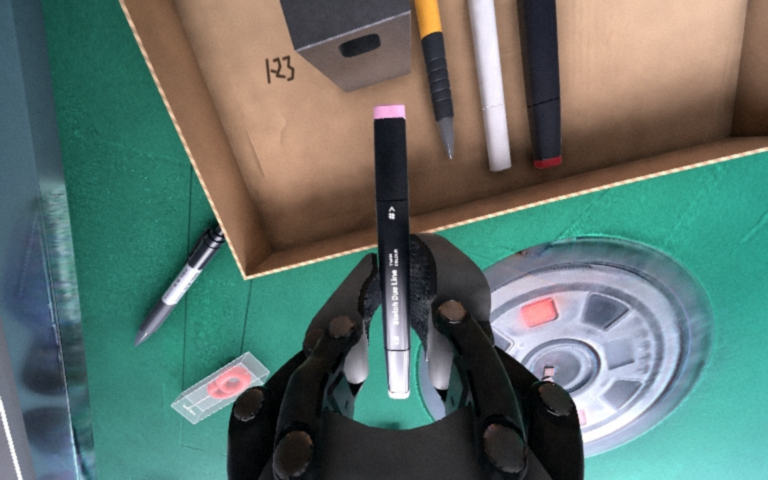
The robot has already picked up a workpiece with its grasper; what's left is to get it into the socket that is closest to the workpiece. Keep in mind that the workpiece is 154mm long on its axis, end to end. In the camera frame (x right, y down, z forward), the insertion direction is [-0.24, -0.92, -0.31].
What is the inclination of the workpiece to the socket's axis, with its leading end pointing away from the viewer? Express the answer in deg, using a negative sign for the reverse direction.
-1.2

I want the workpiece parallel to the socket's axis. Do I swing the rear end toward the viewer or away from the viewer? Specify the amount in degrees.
Toward, 1.2°

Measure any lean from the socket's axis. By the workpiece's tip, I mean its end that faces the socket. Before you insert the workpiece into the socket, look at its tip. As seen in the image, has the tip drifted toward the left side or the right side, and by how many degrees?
The right side, 11.1 degrees

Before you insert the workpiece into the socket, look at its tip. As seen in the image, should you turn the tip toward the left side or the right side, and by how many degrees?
The left side, 11.1 degrees

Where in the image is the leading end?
(389, 105)

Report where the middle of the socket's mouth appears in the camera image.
(360, 46)

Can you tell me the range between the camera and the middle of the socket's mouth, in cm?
12.3 cm

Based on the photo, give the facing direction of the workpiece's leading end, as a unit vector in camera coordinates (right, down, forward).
[-0.05, -0.94, -0.34]

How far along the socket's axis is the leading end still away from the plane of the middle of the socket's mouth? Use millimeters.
22.2 mm

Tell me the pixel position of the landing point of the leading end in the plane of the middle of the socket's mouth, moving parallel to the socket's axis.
(375, 41)

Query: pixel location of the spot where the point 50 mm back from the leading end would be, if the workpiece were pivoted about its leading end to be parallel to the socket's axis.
(414, 222)
